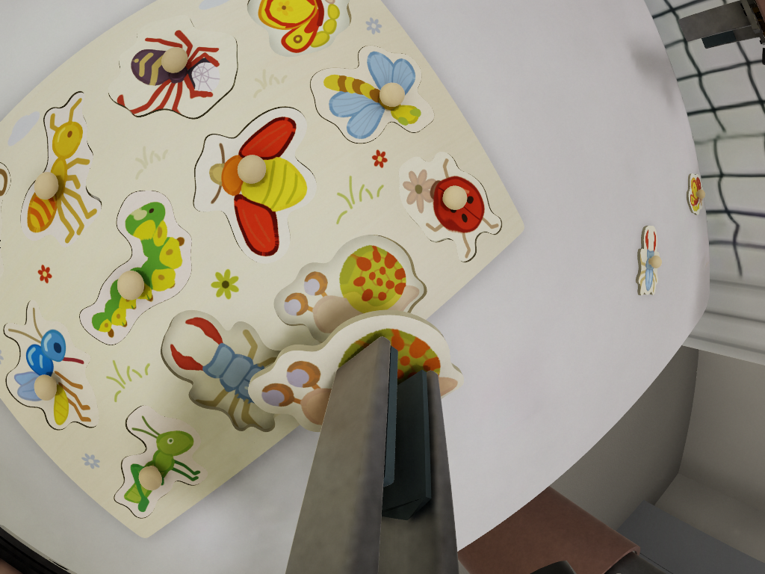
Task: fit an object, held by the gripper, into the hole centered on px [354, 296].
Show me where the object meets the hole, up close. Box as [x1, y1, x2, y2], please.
[130, 140, 470, 480]
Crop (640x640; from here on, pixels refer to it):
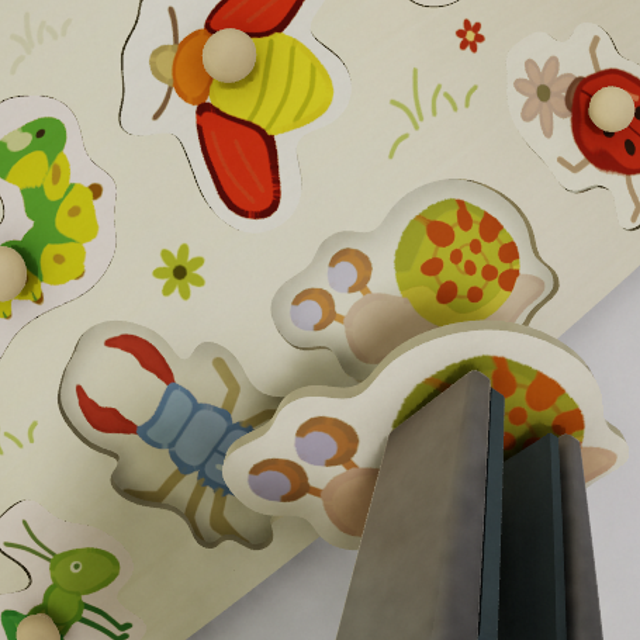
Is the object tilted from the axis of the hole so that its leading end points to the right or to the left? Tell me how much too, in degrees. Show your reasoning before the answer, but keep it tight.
Leading end at (425, 456)
10 mm back along its center line: (429, 493)
If it were straight, that would be at (442, 477)
The difference has a component of 12.3 px to the left
At about 5.58 px/mm, that's 12.3 / 5.58 = 2.2 mm
Its rear end leans asin(2.2 / 10) = 13° that way, so its leading end points to the right
Final answer: Right, 13 deg
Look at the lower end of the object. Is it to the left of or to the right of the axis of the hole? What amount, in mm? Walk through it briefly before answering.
Leading end at (425, 456), hole at (422, 294)
Gap along the axis ≈ 48.0 mm
Pushed straight in, it lands at (370, 389)
Its miss has a component of 54.3 px to the left
Scale that way ≈ 3.86 px/mm
Offset = 54.3 / 3.86 = 14.1 mm
Final answer: Left, 14.1 mm
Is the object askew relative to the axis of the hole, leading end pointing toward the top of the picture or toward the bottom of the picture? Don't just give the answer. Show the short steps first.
Leading end at (425, 456)
10 mm back along its center line: (429, 493)
If it were straight, that would be at (442, 477)
The difference has a component of 15.8 px toward the bottom of the picture
At about 5.2 px/mm, that's 15.8 / 5.2 = 3.0 mm
Its rear end leans asin(3.0 / 10) = 17° that way, so its leading end points toward the top of the picture
Final answer: Up
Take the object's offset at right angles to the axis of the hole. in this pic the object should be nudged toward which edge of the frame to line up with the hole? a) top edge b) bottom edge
a
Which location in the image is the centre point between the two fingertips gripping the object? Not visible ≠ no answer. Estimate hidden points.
(483, 441)
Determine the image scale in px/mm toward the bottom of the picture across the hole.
3.9
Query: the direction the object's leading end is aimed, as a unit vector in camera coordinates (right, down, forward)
[-0.13, -0.41, 0.90]
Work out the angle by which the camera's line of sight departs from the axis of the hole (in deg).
18 deg
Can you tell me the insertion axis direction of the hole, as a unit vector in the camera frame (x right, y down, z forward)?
[-0.36, -0.11, 0.93]
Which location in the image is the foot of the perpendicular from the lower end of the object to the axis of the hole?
(496, 329)
